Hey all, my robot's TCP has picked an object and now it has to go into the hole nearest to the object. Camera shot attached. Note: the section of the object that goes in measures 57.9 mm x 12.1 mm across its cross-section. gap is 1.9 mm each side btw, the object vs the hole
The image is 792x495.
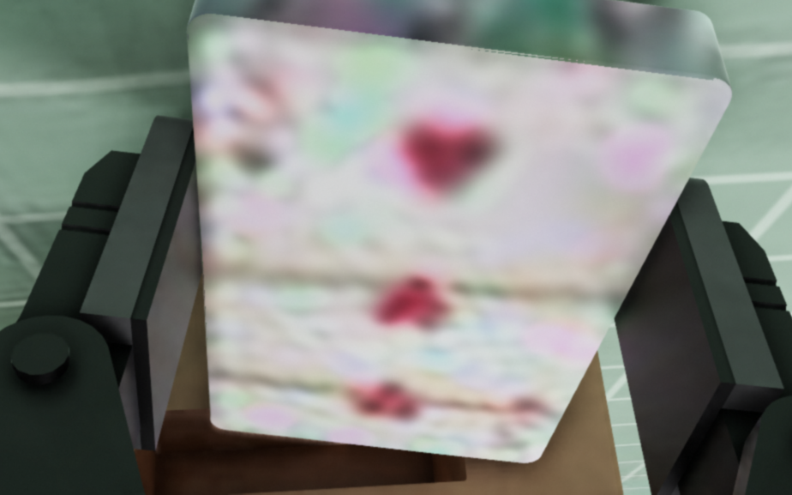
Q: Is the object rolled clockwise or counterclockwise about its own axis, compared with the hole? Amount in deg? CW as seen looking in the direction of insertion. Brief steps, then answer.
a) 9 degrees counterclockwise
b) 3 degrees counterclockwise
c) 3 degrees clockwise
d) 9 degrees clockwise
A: Across its leading end, its midline runs from [220, 400] to [532, 434]
Matched to the hole, that would run from [218, 422] to [529, 412]
So it's rolled about 9° clockwise
So: d
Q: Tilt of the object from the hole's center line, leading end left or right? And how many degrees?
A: left, 2 degrees
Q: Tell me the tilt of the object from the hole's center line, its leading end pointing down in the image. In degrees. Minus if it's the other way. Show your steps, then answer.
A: Leading end at [377, 417]
50 mm back along its center line: [418, 241]
If it were straight, that would be at [411, 325]
The difference has a component of 88.1 px up in the image
At about 6.88 px/mm, that's 88.1 / 6.88 = 12.8 mm
Its tail end leans asin(12.8 / 50) = 15° that way, so its leading end points down in the image
So: +15
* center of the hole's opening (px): [298, 446]
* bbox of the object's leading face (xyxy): [215, 371, 534, 465]
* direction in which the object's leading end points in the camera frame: [-0.11, 0.65, 0.75]
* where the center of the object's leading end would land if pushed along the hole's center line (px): [373, 428]
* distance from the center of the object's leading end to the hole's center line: 14.5 mm
